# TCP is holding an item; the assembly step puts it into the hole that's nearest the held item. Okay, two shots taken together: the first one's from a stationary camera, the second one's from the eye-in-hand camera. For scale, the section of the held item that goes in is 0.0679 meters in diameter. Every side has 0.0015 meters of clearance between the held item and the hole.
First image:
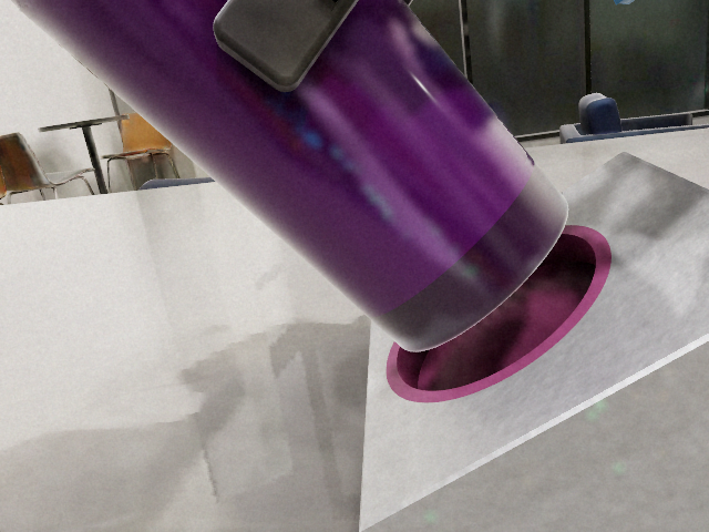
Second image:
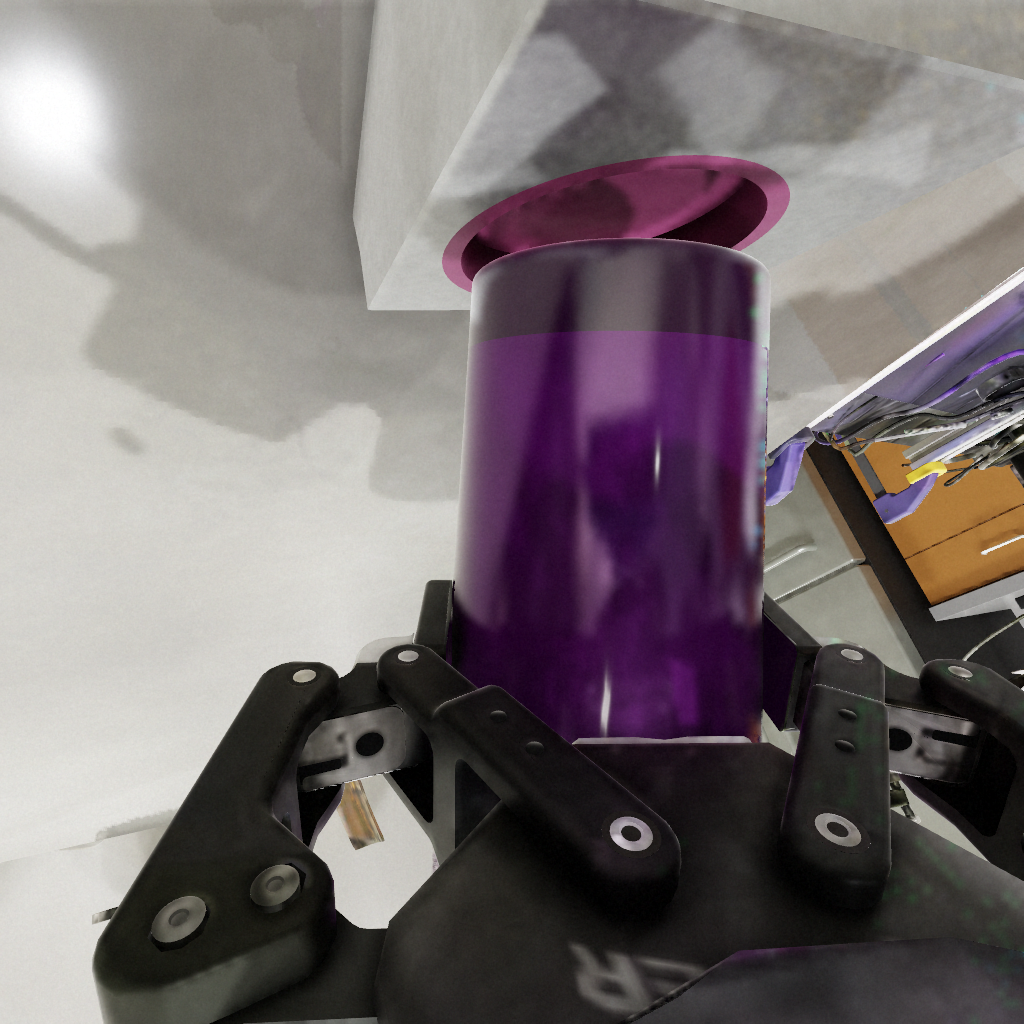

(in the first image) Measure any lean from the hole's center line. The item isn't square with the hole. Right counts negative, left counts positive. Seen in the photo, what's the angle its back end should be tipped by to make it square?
-6.9°
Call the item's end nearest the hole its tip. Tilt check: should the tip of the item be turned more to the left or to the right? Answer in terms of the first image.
left
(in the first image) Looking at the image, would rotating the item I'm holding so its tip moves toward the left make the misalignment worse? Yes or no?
No
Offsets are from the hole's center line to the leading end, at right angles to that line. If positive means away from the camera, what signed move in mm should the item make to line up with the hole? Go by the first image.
-1.1 mm
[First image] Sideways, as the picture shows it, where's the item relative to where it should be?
Too far right
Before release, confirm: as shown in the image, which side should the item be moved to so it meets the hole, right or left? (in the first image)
Left
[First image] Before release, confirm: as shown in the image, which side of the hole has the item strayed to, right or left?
Right
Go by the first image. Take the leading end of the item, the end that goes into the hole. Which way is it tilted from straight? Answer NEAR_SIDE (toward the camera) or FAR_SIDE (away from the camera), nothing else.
NEAR_SIDE
